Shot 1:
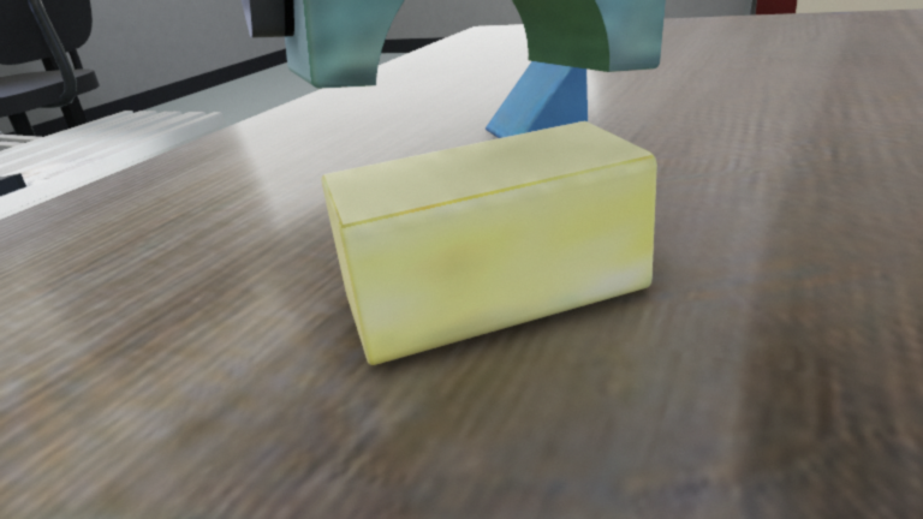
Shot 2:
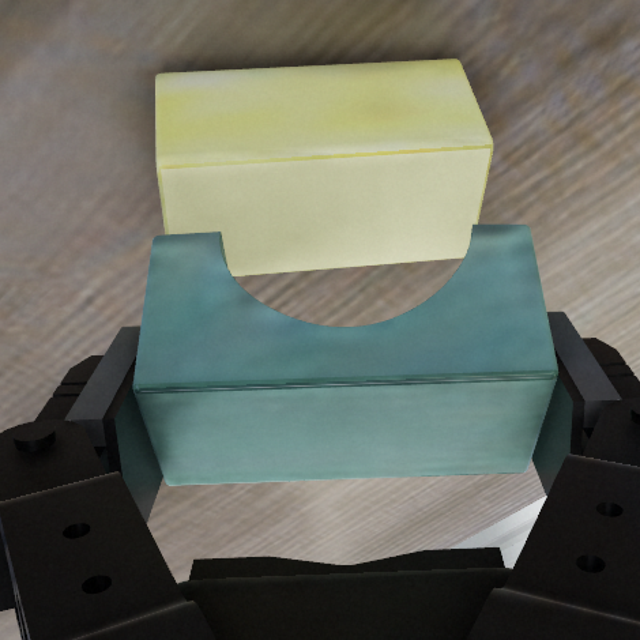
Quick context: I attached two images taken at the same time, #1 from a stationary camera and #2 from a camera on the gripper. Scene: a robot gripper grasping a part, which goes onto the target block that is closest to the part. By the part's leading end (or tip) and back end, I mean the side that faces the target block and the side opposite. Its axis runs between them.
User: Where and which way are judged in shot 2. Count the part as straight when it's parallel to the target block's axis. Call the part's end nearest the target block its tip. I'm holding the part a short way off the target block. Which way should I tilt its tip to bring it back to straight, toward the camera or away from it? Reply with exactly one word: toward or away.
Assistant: away
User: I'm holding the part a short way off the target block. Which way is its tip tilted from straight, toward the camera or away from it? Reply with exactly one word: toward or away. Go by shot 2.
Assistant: toward
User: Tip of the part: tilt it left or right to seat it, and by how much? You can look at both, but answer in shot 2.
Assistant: Left by 7°
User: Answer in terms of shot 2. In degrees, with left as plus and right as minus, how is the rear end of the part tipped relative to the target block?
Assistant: +7°
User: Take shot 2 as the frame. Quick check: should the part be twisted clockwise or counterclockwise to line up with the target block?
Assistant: clockwise
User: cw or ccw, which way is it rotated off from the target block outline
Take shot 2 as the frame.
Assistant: ccw
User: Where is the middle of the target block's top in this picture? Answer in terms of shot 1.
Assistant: (481, 163)
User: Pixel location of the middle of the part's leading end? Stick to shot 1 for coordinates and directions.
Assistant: (471, 70)
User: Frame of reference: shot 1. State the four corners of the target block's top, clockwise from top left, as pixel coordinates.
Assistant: (315, 173), (584, 118), (662, 152), (338, 226)
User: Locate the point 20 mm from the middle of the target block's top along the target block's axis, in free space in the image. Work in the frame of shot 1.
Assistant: (471, 56)
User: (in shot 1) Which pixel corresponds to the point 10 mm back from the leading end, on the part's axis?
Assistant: (470, 10)
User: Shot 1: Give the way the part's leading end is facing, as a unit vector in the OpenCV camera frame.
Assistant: [0.02, 0.93, 0.37]
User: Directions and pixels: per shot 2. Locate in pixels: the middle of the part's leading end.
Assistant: (342, 286)
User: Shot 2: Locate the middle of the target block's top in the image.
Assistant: (328, 218)
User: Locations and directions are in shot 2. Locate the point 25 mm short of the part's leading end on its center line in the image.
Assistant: (345, 409)
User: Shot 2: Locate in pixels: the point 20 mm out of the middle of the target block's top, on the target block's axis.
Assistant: (342, 296)
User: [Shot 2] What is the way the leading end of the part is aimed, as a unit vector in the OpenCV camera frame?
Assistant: [-0.04, -0.79, 0.61]
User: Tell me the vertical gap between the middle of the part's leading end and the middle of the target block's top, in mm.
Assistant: 18 mm
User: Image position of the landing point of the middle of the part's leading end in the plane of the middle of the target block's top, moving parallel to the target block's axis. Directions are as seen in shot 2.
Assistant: (329, 218)
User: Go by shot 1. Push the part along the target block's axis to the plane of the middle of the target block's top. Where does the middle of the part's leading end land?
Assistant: (479, 163)
